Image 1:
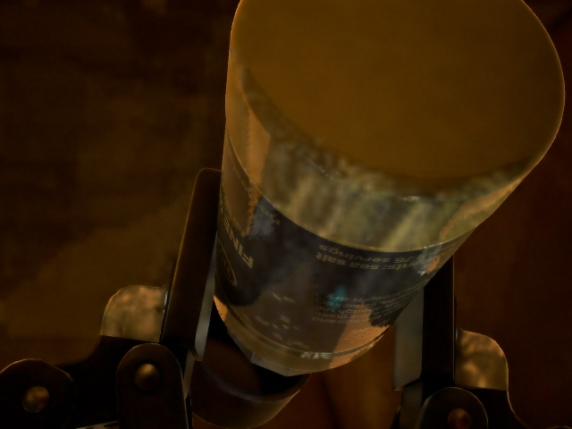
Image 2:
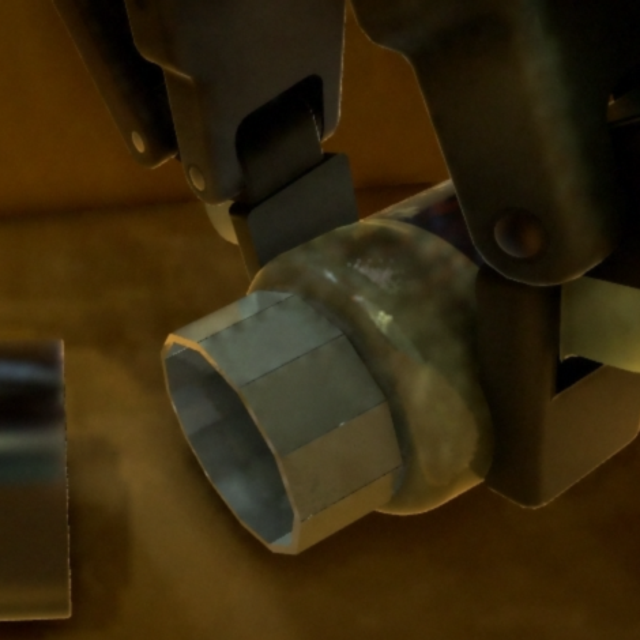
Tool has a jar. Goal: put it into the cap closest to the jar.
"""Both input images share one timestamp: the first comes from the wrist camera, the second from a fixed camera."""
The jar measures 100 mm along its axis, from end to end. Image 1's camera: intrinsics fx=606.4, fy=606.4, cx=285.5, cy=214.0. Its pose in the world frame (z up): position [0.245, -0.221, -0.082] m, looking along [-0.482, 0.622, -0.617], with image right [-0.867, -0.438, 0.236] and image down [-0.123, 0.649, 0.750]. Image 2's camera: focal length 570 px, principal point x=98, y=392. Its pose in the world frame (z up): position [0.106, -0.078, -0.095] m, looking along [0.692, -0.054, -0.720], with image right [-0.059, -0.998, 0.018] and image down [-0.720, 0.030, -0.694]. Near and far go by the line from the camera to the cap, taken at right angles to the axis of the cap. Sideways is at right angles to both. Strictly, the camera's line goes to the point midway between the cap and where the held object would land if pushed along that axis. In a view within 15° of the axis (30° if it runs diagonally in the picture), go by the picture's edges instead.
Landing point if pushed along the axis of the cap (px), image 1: x=256, y=351
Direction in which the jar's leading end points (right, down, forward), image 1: [-0.13, 0.47, 0.87]
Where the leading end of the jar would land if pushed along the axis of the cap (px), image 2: x=66, y=449
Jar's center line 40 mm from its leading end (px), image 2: x=427, y=335
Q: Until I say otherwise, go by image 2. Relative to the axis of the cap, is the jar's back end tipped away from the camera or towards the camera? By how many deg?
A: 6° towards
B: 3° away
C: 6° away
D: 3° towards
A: B
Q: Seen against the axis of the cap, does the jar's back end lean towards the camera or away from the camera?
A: Away
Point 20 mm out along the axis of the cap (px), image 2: x=189, y=468
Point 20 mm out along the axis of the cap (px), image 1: x=280, y=296
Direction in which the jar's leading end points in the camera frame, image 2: [-0.89, 0.44, -0.14]
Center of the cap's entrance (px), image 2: x=67, y=473
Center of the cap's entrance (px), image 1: x=252, y=334
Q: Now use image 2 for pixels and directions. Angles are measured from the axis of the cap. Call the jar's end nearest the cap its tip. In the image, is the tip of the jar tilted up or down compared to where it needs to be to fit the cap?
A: down
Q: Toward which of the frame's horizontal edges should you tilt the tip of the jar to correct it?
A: Toward the top edge
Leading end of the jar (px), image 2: x=221, y=444
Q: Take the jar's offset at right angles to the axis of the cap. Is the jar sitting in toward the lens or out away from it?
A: in
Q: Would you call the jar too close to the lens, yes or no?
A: Yes
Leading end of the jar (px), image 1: x=292, y=306
